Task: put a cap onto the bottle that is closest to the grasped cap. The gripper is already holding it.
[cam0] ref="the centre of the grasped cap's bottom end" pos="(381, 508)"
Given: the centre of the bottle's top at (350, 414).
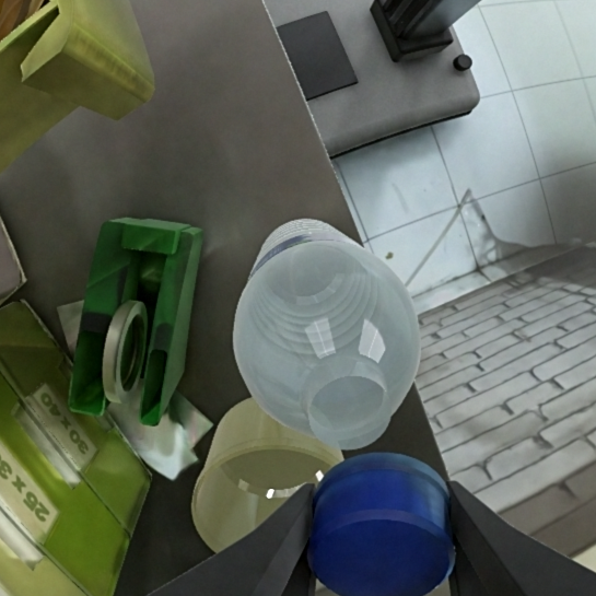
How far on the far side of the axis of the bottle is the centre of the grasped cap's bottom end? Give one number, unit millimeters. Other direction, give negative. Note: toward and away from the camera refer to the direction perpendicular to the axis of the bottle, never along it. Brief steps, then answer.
Leading end at (381, 508), bottle at (350, 414)
Gap along the axis ≈ 33.4 mm
Pushed straight on, it lands at (359, 440)
Its miss has a component of 27.1 px further from the camera
Scale that way ≈ 2.7 px/mm
Offset = 27.1 / 2.7 = 10.0 mm
Answer: 10.0

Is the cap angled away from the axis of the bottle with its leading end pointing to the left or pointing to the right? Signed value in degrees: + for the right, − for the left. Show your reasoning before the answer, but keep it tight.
Leading end at (381, 508)
20 mm back along its center line: (381, 567)
If it were straight, that would be at (400, 564)
The difference has a component of 19.6 px to the left
At about 4.49 px/mm, that's 19.6 / 4.49 = 4.4 mm
Its back end leans asin(4.4 / 20) = 13° that way, so its leading end points to the right
Answer: 13

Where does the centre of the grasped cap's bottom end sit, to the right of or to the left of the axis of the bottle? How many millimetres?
0.2 mm right
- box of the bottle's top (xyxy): [308, 375, 391, 450]
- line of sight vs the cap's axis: 42°
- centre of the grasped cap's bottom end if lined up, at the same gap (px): (371, 479)
